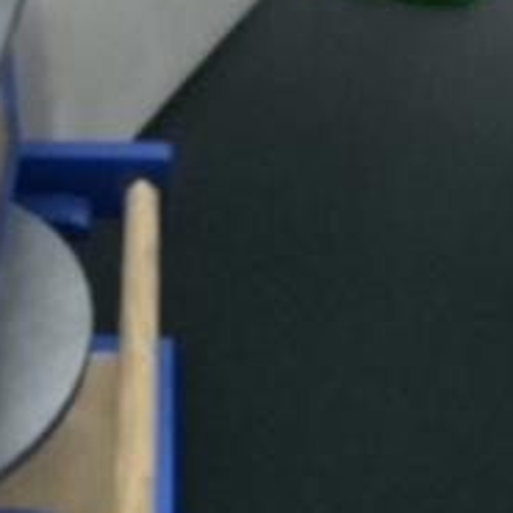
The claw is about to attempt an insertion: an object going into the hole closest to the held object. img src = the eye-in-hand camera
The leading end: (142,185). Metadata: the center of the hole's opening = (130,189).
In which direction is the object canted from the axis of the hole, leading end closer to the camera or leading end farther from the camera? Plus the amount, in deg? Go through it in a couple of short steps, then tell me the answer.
If it were straight, the object would be seen about 39° from end-on
It's seen about 32° from end-on
Its back end leans 39 - 32 = 7° closer to the camera, so its leading end points farther from the camera
Answer: 7 deg farther
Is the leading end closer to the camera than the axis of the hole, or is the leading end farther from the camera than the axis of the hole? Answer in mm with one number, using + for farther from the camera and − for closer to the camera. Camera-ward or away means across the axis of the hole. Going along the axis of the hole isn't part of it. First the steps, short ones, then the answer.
Leading end at (142,185), hole at (130,189)
Gap along the axis ≈ 3.4 mm
Pushed straight in, it lands at (142,177)
Its miss has a component of 12.1 px closer to the camera
Scale that way ≈ 2.74 px/mm
Offset = 12.1 / 2.74 = 4.4 mm
Answer: -4.4
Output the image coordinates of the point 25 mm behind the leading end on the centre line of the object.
(140,237)
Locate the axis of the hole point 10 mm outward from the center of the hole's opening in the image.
(129,212)
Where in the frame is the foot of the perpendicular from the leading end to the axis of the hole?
(130,196)
